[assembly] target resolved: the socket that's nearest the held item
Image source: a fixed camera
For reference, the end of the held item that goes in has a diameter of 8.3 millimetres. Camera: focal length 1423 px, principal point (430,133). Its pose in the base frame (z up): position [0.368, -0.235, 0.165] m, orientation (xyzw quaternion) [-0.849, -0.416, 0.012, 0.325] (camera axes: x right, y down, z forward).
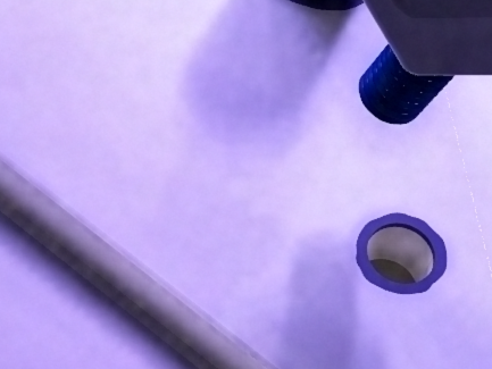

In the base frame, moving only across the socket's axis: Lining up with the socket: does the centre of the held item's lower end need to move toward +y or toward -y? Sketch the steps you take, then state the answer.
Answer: Move to the right ≈ 8.9 mm, along [0.87, 0.49, 0.00]
Move away from the viewer ≈ -7.5 mm, along [-0.49, 0.87, 0.00]
y: 8.9 × 0.49 + -7.5 × 0.87 = -2.2 mm
=> -y
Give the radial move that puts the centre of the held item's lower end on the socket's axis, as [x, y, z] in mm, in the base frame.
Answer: [11.4, -2.2, 0.0]
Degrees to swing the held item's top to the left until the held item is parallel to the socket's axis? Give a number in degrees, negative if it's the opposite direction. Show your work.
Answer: Lower end at (389,96)
10 mm back along its center line: (426,53)
If it were straight, that would be at (409,44)
The difference has a component of 19.2 px to the right
At about 8.81 px/mm, that's 19.2 / 8.81 = 2.2 mm
Its top leans asin(2.2 / 10) = 13° that way, so its lower end points to the left
=> +13
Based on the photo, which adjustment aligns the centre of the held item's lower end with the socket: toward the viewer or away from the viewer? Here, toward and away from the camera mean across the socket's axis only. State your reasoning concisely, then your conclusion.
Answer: Lower end at (389,96), socket at (401,253)
Gap along the axis ≈ 18.9 mm
Pushed straight in, it lands at (356,181)
Its miss has a component of 48.5 px away from the viewer
Scale that way ≈ 6.49 px/mm
Offset = 48.5 / 6.49 = 7.5 mm
=> toward
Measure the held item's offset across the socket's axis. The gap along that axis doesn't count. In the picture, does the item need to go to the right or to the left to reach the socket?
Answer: It needs to go to the right.
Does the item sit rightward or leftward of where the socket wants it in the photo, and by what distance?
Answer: Leftward, 8.9 mm
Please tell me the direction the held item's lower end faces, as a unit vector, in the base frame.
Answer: [-0.19, -0.11, -0.98]
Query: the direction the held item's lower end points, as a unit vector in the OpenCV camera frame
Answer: [-0.45, 0.47, 0.76]
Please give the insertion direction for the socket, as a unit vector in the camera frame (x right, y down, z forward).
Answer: [-0.25, 0.56, 0.79]
